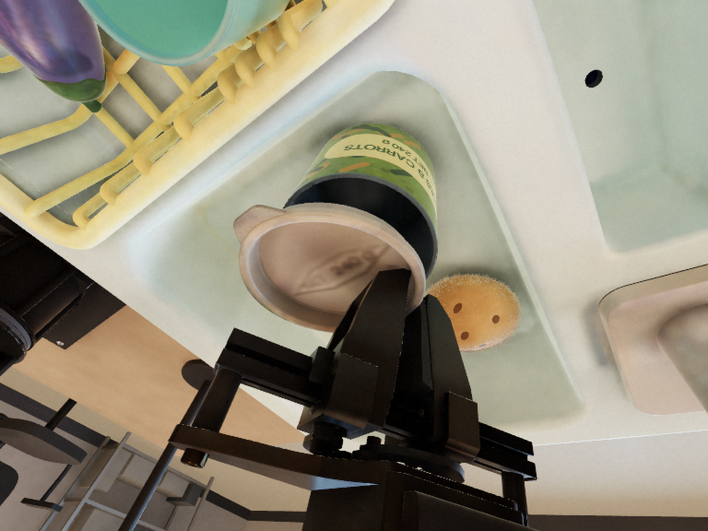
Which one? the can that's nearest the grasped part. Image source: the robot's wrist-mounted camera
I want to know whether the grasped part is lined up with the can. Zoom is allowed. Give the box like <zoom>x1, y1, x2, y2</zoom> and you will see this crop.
<zoom>140, 90, 500, 450</zoom>
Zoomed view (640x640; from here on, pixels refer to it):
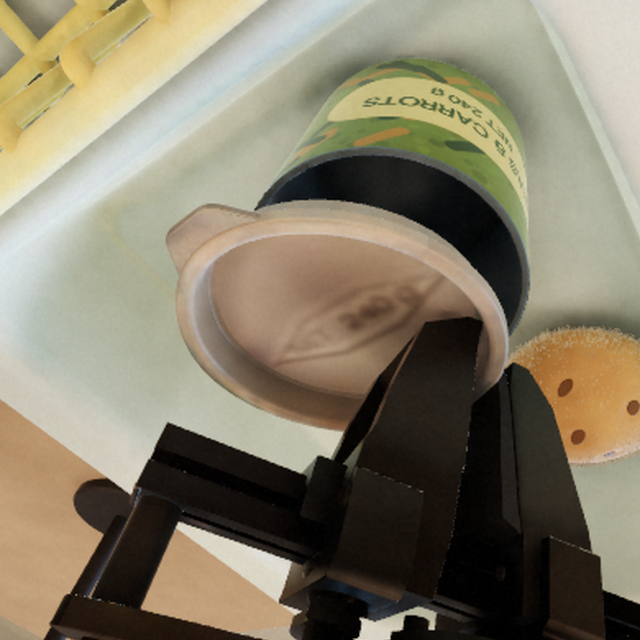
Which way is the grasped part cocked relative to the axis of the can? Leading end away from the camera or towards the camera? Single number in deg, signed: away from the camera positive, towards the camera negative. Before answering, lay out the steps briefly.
If it were straight, the grasped part would be seen about 42° from end-on
It's seen about 50° from end-on
Its rear end leans 50 - 42 = 8° away from the camera, so its leading end points towards the camera
Answer: -8
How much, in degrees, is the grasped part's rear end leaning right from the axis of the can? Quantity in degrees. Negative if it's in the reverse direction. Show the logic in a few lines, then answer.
Leading end at [346, 312]
10 mm back along its center line: [339, 351]
If it were straight, that would be at [335, 345]
The difference has a component of 5.5 px right
At about 5.19 px/mm, that's 5.5 / 5.19 = 1.1 mm
Its rear end leans asin(1.1 / 10) = 6° that way, so its leading end points left
Answer: 6
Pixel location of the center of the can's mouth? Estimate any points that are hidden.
[382, 283]
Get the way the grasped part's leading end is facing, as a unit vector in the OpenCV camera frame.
[0.10, -0.75, 0.66]
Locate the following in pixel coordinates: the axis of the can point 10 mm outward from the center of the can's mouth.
[374, 311]
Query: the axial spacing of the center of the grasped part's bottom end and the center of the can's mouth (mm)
12.4 mm
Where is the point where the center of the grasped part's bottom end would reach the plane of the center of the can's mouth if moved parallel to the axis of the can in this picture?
[358, 277]
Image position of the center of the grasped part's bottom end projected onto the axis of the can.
[372, 319]
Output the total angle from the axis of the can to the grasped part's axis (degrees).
10°
